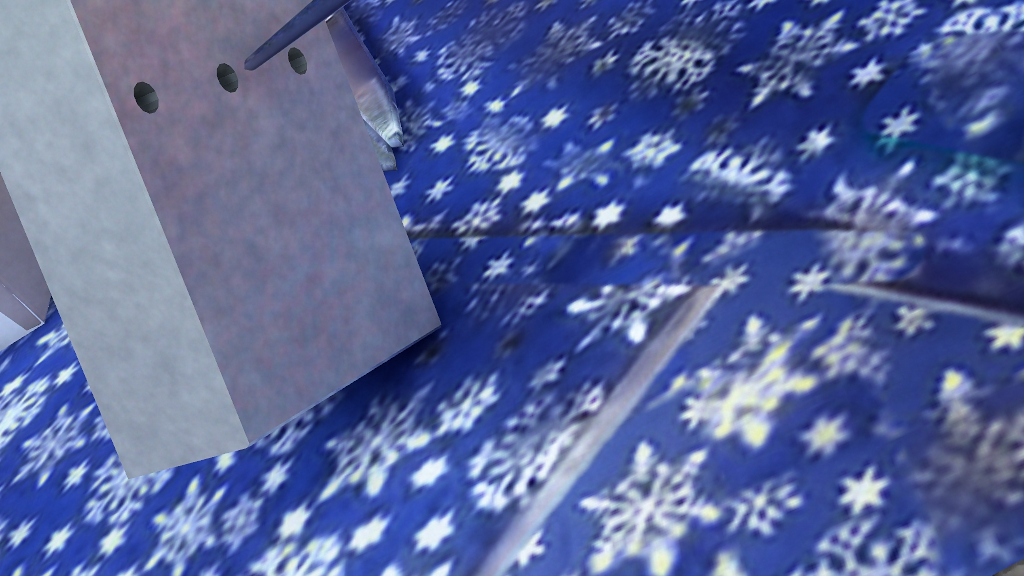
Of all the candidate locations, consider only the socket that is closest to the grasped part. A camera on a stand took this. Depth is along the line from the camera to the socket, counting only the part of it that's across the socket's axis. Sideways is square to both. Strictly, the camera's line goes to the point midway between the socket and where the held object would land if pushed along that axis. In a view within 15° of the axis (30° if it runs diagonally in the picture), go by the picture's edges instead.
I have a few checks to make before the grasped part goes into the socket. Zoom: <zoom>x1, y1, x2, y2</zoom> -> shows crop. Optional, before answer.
<zoom>200, 0, 350, 150</zoom>
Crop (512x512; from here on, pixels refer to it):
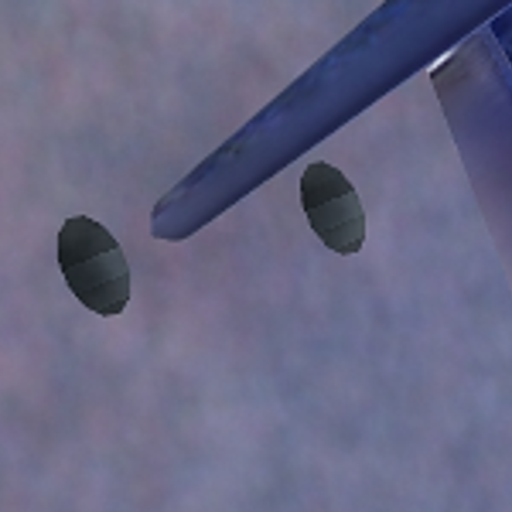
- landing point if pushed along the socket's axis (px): (91,262)
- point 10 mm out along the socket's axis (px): (247,198)
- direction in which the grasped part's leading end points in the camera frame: [-0.79, 0.57, 0.22]
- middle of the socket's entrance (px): (94,265)
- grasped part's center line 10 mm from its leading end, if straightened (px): (306,168)
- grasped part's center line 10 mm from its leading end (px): (307,111)
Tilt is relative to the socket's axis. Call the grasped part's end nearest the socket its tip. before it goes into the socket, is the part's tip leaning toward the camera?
yes
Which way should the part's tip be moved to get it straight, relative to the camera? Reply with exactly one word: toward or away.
away
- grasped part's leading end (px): (151,236)
